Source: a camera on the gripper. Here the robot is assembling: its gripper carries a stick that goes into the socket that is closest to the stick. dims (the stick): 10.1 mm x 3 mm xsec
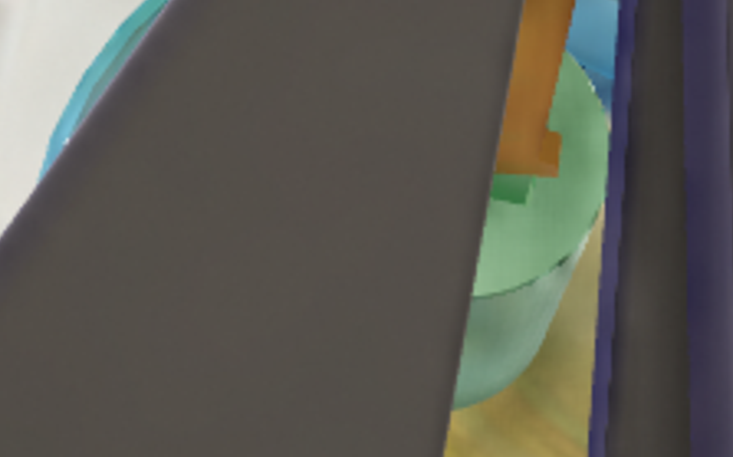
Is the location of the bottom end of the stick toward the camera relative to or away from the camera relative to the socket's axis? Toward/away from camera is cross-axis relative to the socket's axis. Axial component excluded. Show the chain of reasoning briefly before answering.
Lower end at [502, 157], socket at [459, 148]
Gap along the axis ≈ 6.2 mm
Pushed straight in, it lands at [497, 176]
Its miss has a component of 18.7 px toward the camera
Scale that way ≈ 10.69 px/mm
Offset = 18.7 / 10.69 = 1.7 mm
Answer: toward
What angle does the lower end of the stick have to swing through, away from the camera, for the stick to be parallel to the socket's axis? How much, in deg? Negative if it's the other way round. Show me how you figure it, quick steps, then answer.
Lower end at [502, 157]
30 mm back along its center line: [522, 43]
If it were straight, that would be at [532, 45]
The difference has a component of 0.2 px toward the camera
At about 12.61 px/mm, that's 0.2 / 12.61 = 0.0 mm
Its upper end leans asin(0.0 / 30) = 0° that way
Answer: 0
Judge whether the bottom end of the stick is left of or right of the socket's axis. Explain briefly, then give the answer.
Lower end at [502, 157], socket at [459, 148]
Gap along the axis ≈ 6.2 mm
Pushed straight in, it lands at [497, 176]
Its miss has a component of 43.8 px right
Scale that way ≈ 11.13 px/mm
Offset = 43.8 / 11.13 = 3.9 mm
Answer: right
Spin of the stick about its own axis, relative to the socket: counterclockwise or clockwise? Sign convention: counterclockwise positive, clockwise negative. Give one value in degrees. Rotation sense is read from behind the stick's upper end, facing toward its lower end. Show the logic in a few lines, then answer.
Across its lower end, its midline runs from [445, 153] to [559, 161]
Matched to the socket, that would run from [447, 144] to [558, 169]
So it's rolled about 9° counterclockwise
Answer: 9
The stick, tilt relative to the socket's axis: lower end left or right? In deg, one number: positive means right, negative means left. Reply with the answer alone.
1
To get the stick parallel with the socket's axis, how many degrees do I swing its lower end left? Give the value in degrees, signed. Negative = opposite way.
1
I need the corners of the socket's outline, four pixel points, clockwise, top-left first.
[388, 89], [548, 126], [531, 207], [368, 170]
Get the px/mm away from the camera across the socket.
10.7
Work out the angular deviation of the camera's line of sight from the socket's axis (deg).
17 deg
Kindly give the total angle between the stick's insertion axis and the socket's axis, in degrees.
1 deg
